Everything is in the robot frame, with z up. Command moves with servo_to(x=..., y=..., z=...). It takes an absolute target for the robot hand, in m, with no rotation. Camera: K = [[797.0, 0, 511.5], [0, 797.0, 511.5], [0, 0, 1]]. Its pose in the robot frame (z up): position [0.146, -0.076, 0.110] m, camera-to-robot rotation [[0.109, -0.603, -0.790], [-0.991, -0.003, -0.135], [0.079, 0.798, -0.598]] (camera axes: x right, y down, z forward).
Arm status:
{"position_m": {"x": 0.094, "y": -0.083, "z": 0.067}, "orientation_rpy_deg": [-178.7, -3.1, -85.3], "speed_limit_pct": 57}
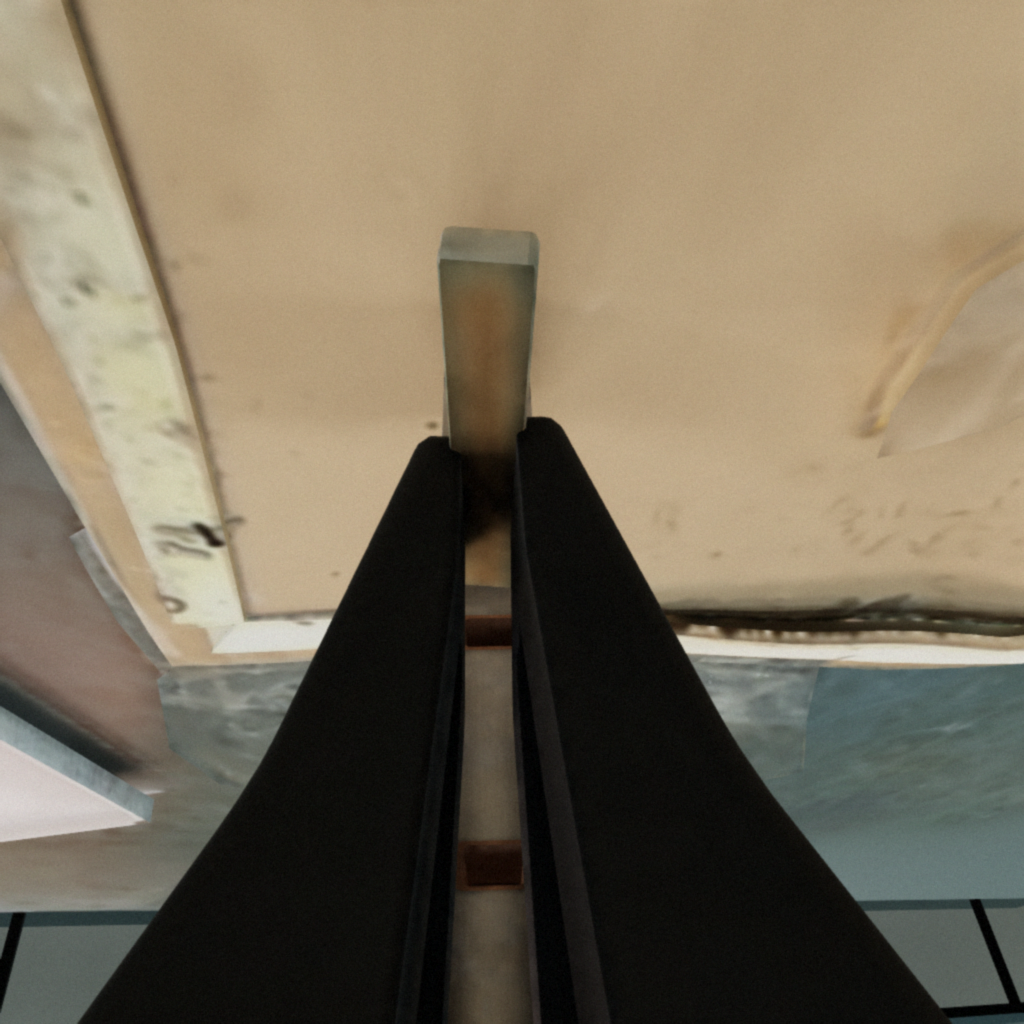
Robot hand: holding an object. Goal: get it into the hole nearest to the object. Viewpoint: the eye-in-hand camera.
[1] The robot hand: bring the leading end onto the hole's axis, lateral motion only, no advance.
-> servo_to(x=0.094, y=-0.083, z=0.067)
